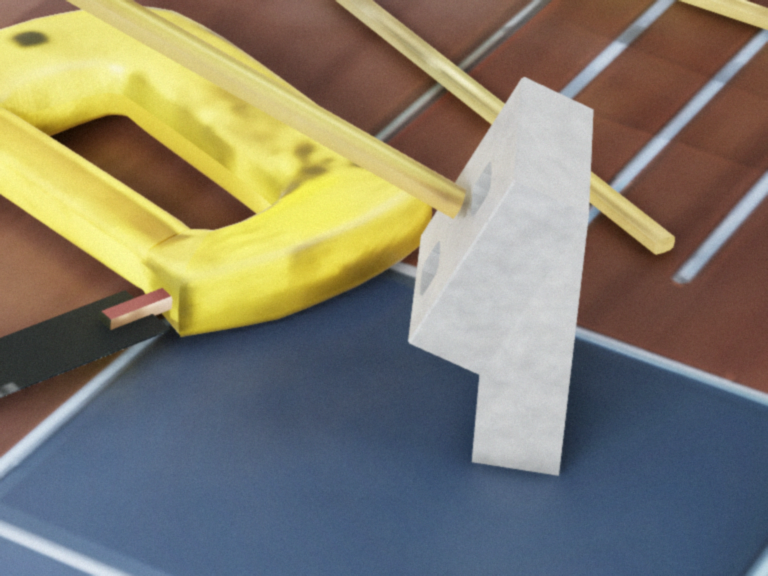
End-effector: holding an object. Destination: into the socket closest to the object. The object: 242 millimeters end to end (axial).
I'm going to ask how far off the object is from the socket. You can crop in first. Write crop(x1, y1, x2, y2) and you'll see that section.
crop(310, 120, 520, 330)
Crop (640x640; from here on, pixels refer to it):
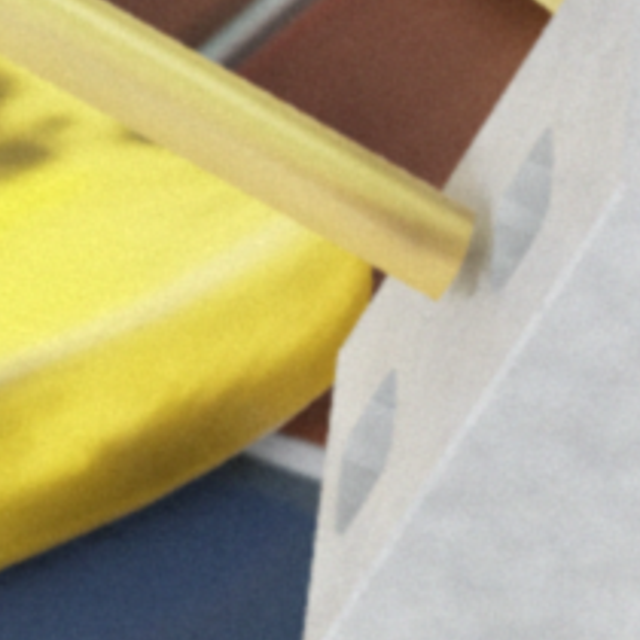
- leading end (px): [456, 256]
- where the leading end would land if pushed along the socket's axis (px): [480, 267]
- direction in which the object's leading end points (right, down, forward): [0.87, 0.48, 0.13]
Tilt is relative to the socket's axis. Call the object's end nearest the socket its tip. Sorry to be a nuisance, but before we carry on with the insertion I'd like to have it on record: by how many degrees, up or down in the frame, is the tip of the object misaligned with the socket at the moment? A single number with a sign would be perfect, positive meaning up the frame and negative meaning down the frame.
-5°
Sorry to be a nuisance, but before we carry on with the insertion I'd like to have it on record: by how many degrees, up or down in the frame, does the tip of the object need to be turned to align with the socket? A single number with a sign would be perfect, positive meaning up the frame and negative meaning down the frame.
+5°
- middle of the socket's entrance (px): [522, 210]
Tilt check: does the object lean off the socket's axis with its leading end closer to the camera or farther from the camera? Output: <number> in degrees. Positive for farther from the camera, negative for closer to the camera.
-5
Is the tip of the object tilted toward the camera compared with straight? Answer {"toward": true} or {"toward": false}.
{"toward": true}
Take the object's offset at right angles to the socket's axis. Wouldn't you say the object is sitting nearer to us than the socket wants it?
No
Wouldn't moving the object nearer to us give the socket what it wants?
Yes
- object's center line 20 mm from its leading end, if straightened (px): [226, 150]
